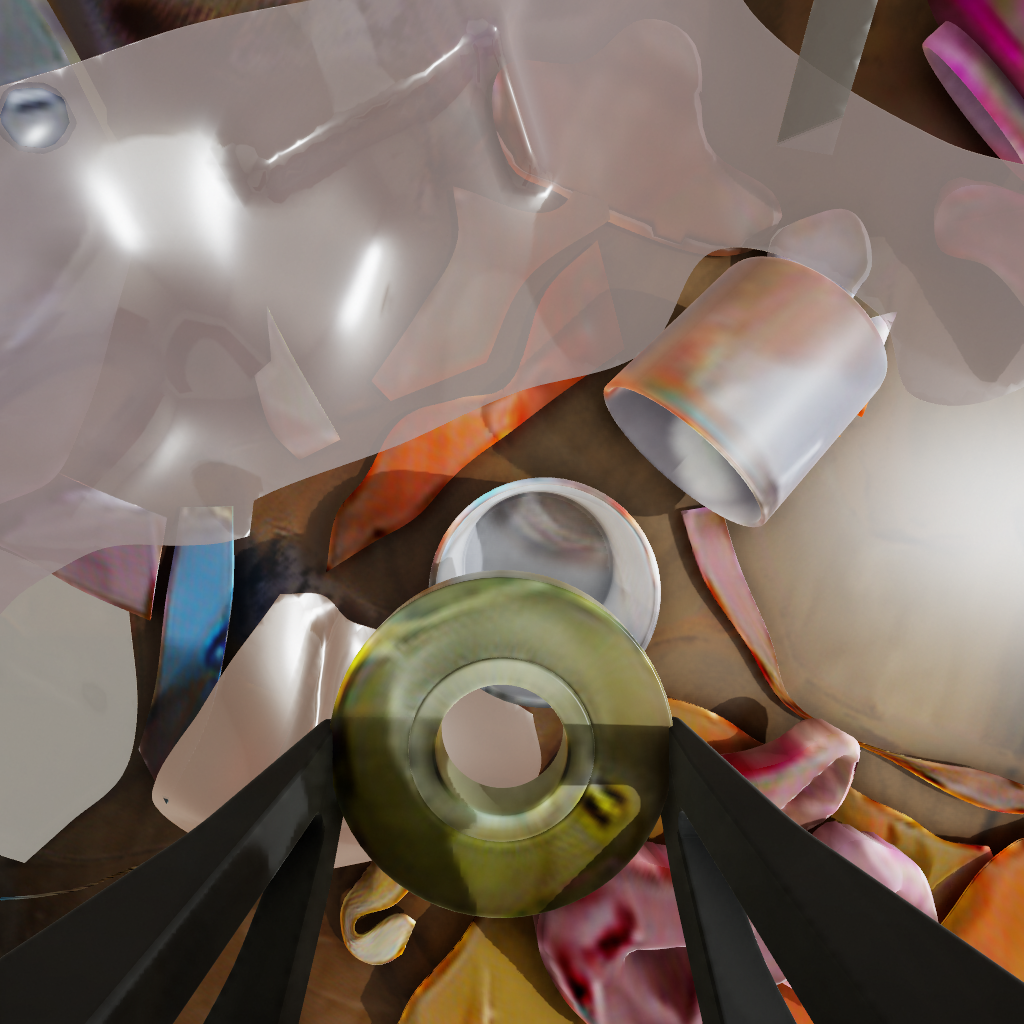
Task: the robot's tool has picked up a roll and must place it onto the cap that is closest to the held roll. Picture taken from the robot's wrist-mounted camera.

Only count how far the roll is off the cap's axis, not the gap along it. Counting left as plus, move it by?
-8.9 mm

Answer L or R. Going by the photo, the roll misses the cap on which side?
L

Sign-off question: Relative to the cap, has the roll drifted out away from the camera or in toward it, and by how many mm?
Out away from the camera, 23.3 mm

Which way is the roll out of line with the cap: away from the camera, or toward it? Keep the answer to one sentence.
It is out of line away from the camera.

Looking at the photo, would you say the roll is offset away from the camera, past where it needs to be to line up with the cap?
Yes
